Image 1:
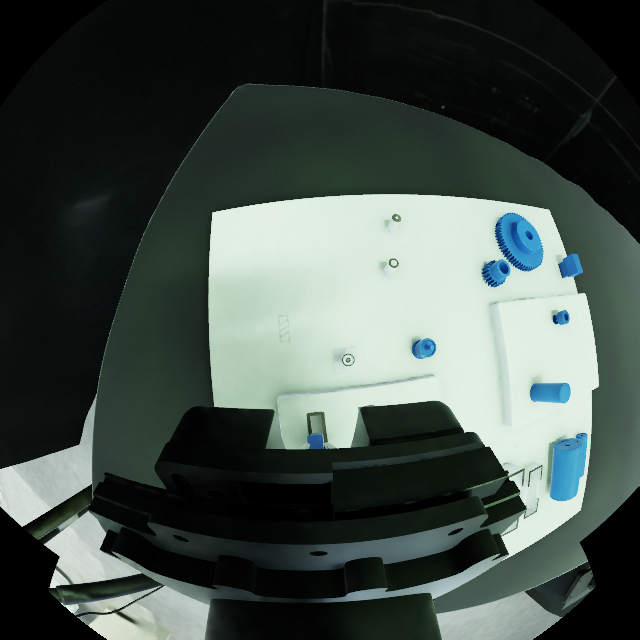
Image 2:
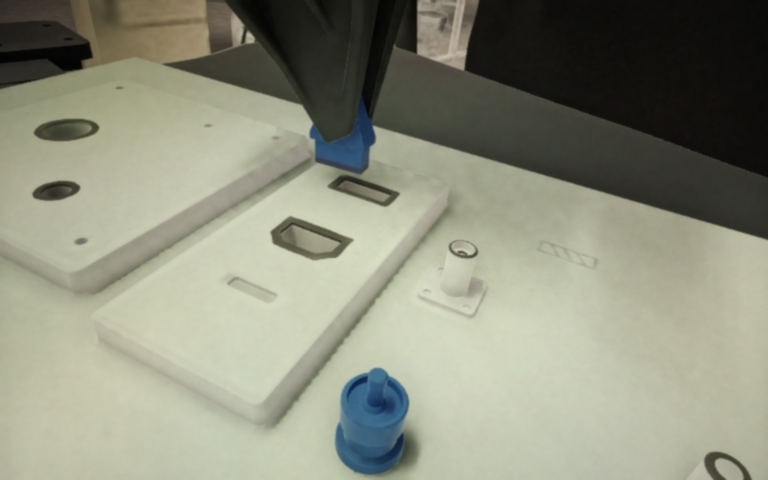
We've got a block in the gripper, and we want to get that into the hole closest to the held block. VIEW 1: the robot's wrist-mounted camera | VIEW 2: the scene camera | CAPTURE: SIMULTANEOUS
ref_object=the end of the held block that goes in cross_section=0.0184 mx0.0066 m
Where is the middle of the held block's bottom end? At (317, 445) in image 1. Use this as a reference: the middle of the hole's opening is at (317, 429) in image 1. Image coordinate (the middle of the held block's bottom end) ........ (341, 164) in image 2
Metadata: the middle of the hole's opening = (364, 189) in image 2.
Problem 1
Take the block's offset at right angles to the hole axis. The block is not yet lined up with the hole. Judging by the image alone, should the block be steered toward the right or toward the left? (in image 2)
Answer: Toward the right
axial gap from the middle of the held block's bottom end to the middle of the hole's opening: 6 mm
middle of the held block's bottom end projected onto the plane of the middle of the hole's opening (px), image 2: (340, 180)
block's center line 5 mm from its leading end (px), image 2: (342, 152)
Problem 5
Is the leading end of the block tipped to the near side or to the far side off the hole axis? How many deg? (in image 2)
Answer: 0°
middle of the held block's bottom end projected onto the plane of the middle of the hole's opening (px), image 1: (317, 443)
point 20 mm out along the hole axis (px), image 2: (368, 138)
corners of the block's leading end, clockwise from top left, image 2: (314, 162), (323, 155), (368, 167), (360, 174)
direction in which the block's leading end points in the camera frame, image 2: [-0.08, 0.82, 0.57]
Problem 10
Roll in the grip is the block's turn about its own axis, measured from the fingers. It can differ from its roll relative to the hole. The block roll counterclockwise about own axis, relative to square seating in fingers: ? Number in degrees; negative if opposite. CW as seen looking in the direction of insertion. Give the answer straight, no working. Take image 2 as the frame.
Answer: 7
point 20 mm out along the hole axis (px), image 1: (316, 436)
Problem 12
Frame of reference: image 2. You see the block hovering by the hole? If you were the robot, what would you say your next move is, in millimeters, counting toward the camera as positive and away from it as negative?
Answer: +5 mm
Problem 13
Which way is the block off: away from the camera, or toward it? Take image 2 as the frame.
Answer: away
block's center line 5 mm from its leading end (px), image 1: (317, 448)
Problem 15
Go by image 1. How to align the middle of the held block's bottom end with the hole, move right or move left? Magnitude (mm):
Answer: 0 mm
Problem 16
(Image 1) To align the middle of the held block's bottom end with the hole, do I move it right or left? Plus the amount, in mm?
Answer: 0 mm
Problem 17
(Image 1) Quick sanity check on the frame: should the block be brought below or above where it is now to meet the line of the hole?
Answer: Above
